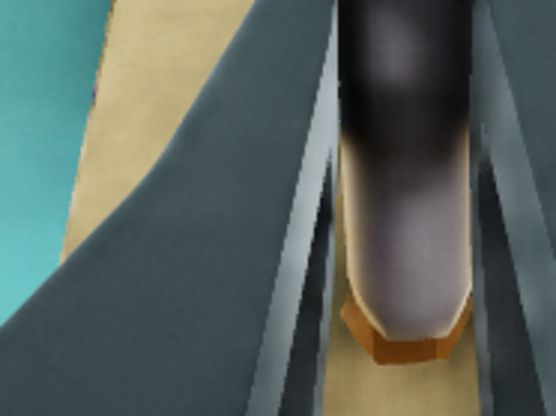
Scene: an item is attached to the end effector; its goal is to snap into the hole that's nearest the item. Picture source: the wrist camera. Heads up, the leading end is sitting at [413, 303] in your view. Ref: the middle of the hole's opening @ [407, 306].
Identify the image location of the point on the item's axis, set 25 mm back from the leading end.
[407, 75]

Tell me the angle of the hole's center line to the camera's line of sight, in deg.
34 degrees

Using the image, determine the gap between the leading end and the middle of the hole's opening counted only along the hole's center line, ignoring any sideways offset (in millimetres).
0.6 mm

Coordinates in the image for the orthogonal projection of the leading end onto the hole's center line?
[407, 302]

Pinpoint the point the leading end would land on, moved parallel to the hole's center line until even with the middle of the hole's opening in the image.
[413, 308]

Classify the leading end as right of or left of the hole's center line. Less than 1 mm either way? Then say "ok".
ok

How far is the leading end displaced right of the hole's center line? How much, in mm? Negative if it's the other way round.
0.5

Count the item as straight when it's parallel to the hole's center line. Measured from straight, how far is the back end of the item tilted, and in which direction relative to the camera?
4°, away from the camera

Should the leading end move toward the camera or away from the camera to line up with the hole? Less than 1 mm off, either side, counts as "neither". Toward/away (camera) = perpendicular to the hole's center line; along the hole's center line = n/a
neither

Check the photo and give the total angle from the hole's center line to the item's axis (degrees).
4 degrees
